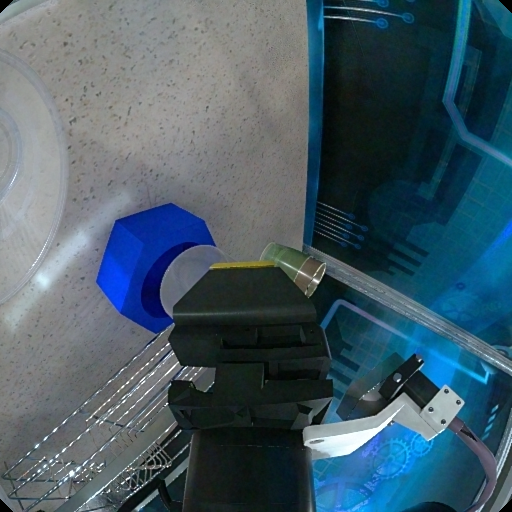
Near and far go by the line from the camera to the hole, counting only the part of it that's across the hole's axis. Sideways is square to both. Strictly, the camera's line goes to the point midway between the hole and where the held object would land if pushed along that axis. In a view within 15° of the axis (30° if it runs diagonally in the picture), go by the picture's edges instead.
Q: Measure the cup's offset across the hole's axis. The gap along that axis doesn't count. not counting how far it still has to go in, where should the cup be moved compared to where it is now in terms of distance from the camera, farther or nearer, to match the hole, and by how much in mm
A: nearer, 10.5 mm

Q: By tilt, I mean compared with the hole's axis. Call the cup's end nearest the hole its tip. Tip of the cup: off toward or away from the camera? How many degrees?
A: Away, 15.0°

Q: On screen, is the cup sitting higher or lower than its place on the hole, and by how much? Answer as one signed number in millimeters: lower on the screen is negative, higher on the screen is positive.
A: +9.1 mm

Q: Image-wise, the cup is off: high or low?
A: High
